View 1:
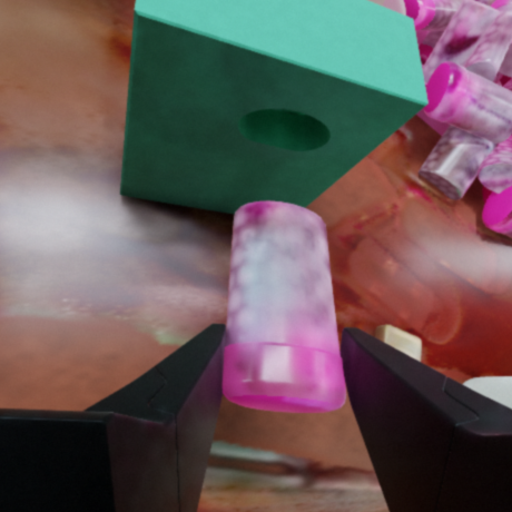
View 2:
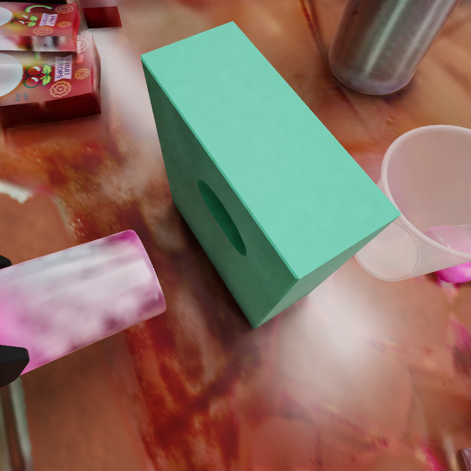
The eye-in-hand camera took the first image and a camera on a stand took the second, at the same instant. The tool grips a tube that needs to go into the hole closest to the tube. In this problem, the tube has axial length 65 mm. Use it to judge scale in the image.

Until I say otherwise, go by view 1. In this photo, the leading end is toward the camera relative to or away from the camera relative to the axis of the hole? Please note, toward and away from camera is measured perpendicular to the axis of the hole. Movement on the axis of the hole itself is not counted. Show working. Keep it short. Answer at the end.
View 1: leading end at (282, 219), hole at (286, 130)
View 2: leading end at (149, 267), hole at (221, 215)
Let g be the gap along the axis, d the offset away from view 1's camera, and s the offset to the right in view 1
s ≈ -2.1 mm
In view 1 it looks 30.6 mm out along the axis: 0.79 g + 0.61 d + 0.01 s = 30.6
In view 2 it looks 4.4 mm across the axis (down is positive): 0.75 d + 0.66 s = 4.4
Solving: g = 32.8 mm, d = 7.7 mm
Answer: Away
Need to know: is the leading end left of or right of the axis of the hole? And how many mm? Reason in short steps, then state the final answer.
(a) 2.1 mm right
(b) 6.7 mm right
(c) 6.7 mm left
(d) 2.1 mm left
Leading end at (282, 219), hole at (286, 130)
Gap along the axis ≈ 32.7 mm
Pushed straight in, it lands at (280, 143)
Its miss has a component of 5.5 px left
Scale that way ≈ 2.62 px/mm
Offset = 5.5 / 2.62 = 2.1 mm
Answer: d
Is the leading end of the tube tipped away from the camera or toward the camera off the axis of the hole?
Away
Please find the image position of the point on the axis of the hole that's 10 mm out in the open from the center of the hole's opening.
(286, 153)
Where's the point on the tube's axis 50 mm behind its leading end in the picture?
(285, 355)
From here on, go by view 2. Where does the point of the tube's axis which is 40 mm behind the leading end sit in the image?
(33, 310)
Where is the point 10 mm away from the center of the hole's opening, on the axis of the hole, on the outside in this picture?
(198, 228)
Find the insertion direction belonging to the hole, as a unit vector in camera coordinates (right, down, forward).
[0.84, -0.47, 0.25]
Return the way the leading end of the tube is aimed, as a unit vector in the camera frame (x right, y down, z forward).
[0.86, -0.32, 0.40]
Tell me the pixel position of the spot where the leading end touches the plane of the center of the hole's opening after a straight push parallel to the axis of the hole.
(222, 227)
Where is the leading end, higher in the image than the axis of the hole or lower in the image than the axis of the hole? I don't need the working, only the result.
Lower
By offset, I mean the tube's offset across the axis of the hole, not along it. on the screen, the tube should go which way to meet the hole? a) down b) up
b
